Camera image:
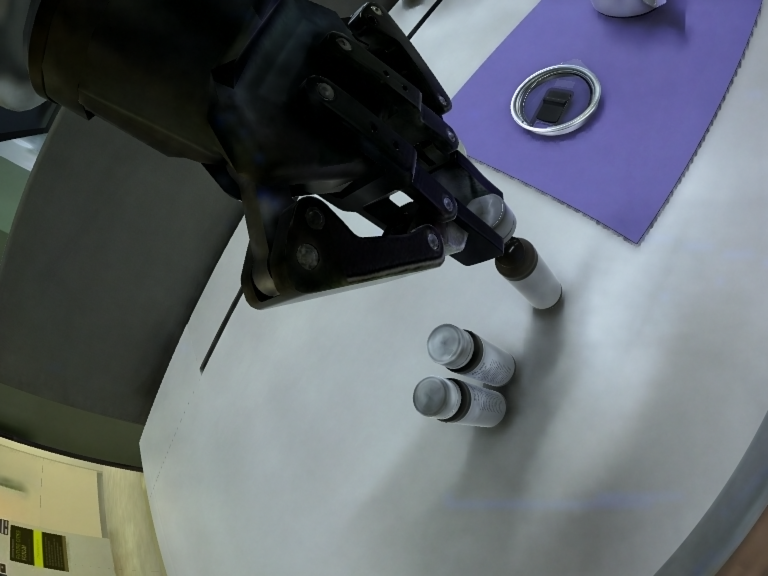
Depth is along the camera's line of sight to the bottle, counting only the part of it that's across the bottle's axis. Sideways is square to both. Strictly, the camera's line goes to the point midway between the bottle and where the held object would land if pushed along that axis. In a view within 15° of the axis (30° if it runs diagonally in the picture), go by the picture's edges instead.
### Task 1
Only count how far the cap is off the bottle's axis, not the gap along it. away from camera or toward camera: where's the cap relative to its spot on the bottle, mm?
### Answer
toward camera, 4.0 mm
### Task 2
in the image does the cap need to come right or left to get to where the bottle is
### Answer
left
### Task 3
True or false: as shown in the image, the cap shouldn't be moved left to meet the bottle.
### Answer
False
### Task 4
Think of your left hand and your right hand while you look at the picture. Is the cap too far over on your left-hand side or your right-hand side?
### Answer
It's too far over on the right-hand side.
